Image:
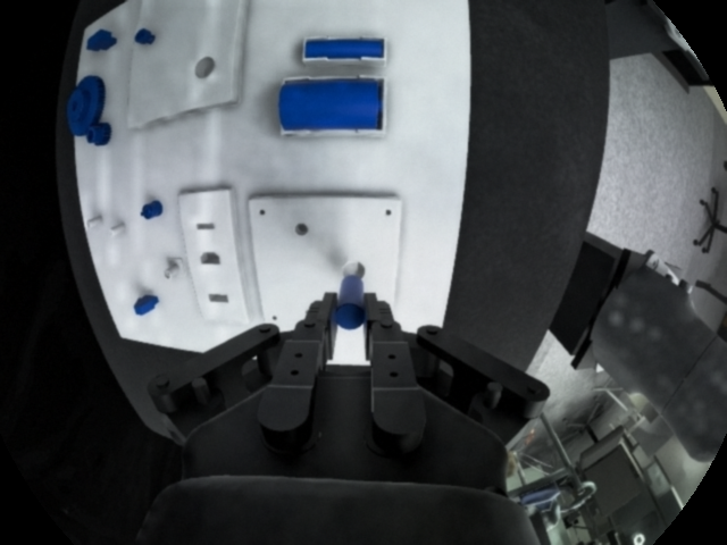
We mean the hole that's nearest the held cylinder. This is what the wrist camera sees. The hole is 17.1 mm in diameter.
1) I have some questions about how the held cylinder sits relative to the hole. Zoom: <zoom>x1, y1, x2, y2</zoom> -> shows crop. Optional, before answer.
<zoom>270, 240, 400, 370</zoom>
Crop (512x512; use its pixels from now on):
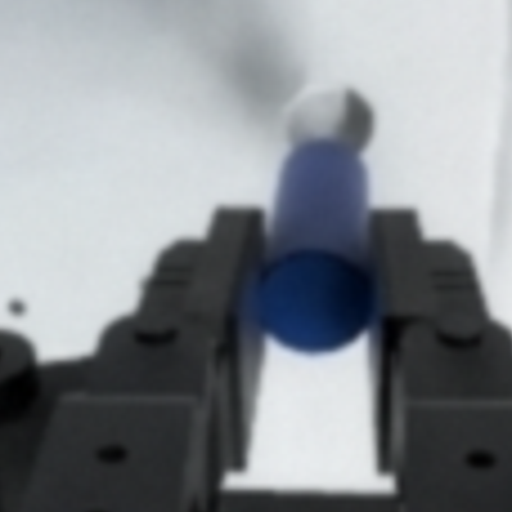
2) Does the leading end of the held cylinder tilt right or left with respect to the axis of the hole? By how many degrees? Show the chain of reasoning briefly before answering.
Leading end at (323, 180)
30 mm back along its center line: (318, 248)
If it were straight, that would be at (319, 270)
The difference has a component of 1.8 px left
At about 6.6 px/mm, that's 1.8 / 6.6 = 0.3 mm
Its back end leans asin(0.3 / 30) = 1° that way, so its leading end points right
=> right, 1°
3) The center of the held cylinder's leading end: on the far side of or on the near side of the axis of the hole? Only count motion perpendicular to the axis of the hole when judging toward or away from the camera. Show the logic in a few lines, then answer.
Leading end at (323, 180), hole at (327, 124)
Gap along the axis ≈ 17.1 mm
Pushed straight in, it lands at (326, 140)
Its miss has a component of 15.6 px to the far side
Scale that way ≈ 4.73 px/mm
Offset = 15.6 / 4.73 = 3.3 mm
=> far side
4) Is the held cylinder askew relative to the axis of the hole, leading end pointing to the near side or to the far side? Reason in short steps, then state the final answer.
Leading end at (323, 180)
30 mm back along its center line: (318, 248)
If it were straight, that would be at (319, 270)
The difference has a component of 20.5 px to the near side
At about 5.56 px/mm, that's 20.5 / 5.56 = 3.7 mm
Its back end leans asin(3.7 / 30) = 7° that way, so its leading end points to the far side
=> far side
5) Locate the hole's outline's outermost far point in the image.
(325, 165)
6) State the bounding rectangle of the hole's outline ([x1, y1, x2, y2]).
[282, 82, 373, 165]
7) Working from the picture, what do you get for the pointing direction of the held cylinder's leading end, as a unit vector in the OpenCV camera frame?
[-0.01, -0.30, 0.95]
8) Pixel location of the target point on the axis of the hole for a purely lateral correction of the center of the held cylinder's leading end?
(325, 164)
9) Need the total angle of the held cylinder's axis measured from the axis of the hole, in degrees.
7°
